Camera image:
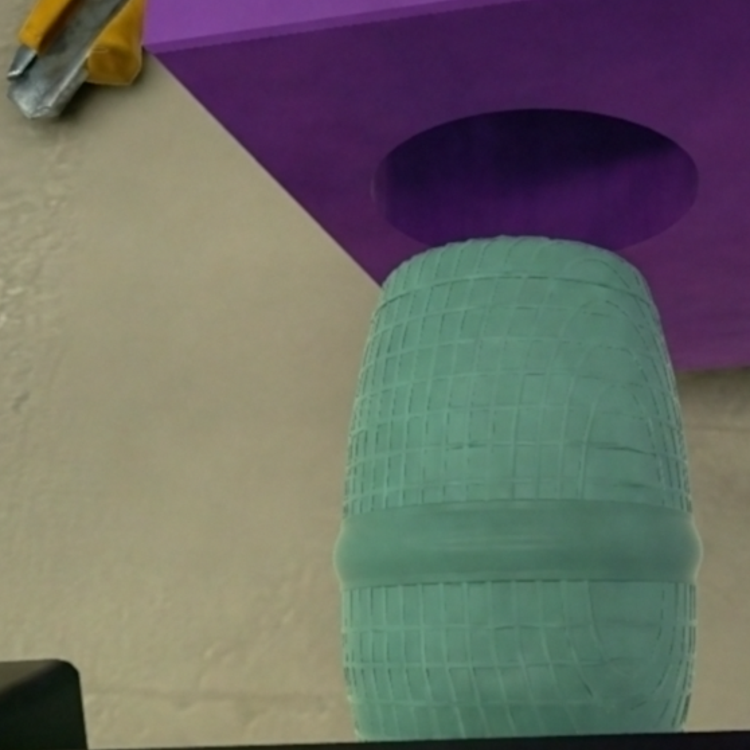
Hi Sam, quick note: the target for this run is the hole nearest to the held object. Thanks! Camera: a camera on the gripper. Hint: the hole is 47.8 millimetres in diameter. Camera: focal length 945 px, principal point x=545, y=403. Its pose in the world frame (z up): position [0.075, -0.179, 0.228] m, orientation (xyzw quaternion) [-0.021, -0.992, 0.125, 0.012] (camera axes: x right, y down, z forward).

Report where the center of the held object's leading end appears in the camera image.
x=515, y=277

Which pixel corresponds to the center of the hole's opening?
x=535, y=198

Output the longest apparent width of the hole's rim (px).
328

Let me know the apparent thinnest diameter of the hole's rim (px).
154

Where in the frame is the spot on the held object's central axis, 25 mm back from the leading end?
x=517, y=457

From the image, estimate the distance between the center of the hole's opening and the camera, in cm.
14.2 cm

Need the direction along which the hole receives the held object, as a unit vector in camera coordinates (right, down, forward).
[-0.02, -0.97, 0.25]

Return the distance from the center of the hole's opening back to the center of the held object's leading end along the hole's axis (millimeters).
14.9

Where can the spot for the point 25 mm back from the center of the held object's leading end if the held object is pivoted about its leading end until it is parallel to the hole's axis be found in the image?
x=518, y=456

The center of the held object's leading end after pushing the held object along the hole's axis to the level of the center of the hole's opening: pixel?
x=513, y=177

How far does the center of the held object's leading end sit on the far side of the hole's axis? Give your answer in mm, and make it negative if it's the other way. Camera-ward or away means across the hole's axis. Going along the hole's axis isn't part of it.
-6.3

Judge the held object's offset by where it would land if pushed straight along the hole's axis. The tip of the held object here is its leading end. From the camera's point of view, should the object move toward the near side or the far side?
Toward the far side.

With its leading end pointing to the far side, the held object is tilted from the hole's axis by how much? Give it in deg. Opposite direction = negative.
-1

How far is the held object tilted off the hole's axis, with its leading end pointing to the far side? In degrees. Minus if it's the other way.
-1

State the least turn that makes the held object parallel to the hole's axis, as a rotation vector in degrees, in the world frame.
[1, 0, 0]

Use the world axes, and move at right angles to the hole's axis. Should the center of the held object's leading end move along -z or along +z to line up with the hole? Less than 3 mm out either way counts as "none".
-z

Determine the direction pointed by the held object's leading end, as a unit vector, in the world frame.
[-0.03, -1.00, 0.01]

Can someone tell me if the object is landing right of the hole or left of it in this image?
It's landing left of it.

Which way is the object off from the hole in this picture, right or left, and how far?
Left, 3.1 mm

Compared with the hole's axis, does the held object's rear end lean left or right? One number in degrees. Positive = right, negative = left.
0

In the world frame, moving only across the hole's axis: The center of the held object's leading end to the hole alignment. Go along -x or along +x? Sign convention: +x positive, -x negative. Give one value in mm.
-3.2
